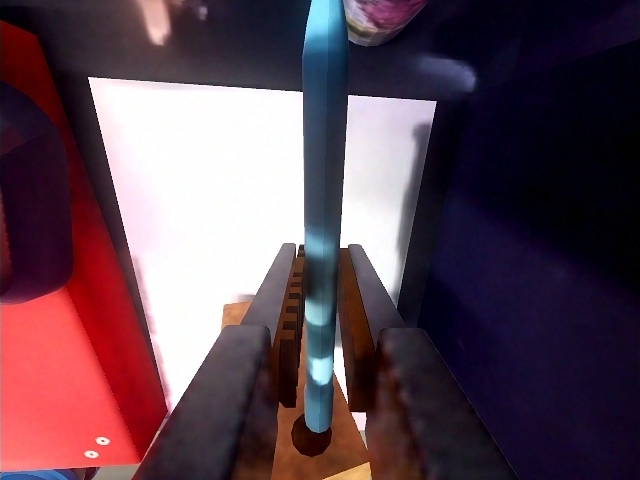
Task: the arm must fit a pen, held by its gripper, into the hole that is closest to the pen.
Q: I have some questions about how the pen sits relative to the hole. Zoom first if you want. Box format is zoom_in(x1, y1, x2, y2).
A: zoom_in(240, 330, 390, 480)
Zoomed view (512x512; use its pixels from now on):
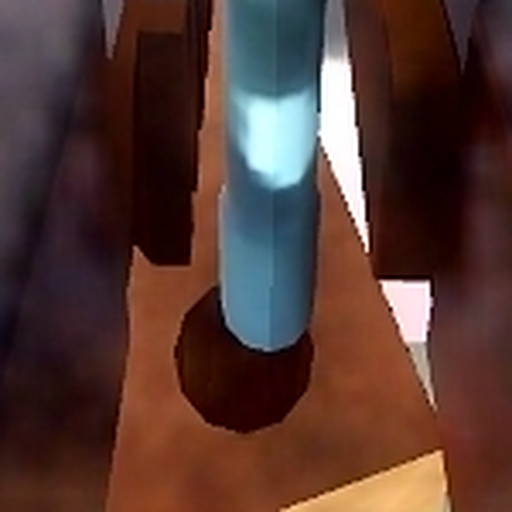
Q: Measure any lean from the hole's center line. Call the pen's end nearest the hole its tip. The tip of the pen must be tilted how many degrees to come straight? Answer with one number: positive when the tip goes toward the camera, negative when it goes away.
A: +3°
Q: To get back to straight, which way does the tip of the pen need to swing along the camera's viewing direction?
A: Toward the camera
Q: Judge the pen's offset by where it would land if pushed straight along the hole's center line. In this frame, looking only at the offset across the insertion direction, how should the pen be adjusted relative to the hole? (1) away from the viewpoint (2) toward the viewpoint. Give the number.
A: 2
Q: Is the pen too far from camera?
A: Yes
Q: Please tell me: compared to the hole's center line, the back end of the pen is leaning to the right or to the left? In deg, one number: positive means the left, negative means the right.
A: 1
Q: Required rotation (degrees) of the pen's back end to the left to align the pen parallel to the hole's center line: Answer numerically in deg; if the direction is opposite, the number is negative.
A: -1
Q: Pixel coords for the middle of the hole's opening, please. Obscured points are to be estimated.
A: [244, 349]
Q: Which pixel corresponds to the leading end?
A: [268, 305]
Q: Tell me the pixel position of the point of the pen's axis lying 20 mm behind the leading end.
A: [270, 191]
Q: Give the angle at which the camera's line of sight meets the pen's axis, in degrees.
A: 30
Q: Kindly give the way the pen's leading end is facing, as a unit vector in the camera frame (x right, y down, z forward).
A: [-0.02, 0.92, 0.40]
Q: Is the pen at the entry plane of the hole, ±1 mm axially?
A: no
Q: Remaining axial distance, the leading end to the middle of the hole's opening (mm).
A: 4.3 mm
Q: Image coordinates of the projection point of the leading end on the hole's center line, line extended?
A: [245, 325]
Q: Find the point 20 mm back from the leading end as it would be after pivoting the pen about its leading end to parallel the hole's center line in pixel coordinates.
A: [274, 183]
